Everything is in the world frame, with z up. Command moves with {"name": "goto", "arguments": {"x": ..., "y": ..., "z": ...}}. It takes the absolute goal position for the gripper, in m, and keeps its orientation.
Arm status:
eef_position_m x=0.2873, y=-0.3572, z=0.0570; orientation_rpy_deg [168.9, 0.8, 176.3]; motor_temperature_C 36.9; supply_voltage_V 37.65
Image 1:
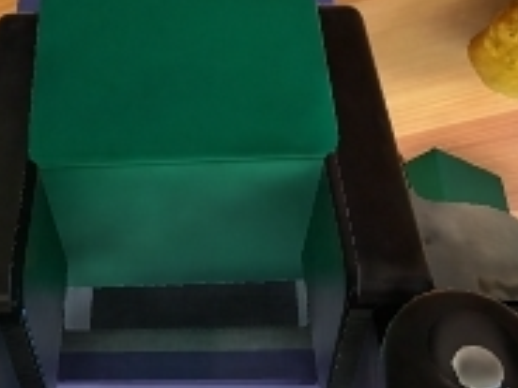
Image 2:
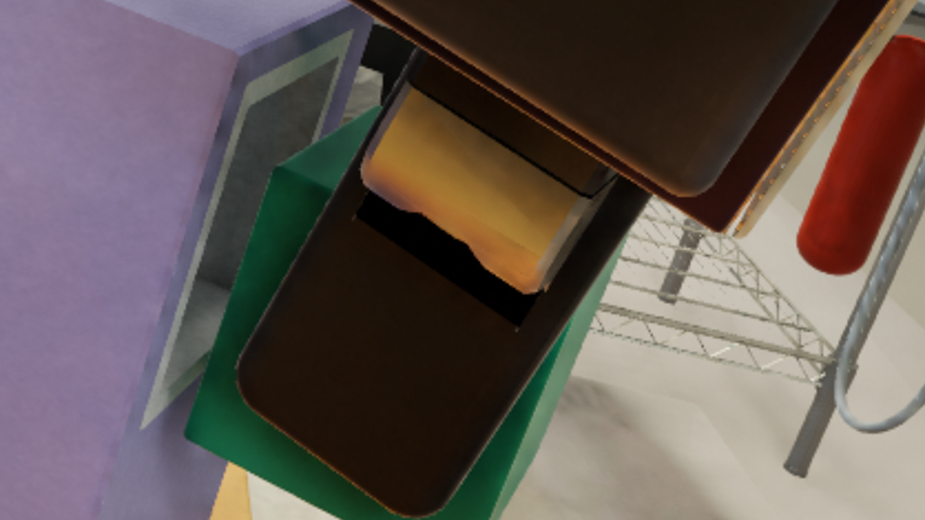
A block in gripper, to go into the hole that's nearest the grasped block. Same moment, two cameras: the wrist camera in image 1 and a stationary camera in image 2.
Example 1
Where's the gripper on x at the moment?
0.2873
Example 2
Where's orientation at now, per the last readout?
[168.9, 0.8, 176.3]
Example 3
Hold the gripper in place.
{"name": "goto", "arguments": {"x": 0.2873, "y": -0.3572, "z": 0.0570}}
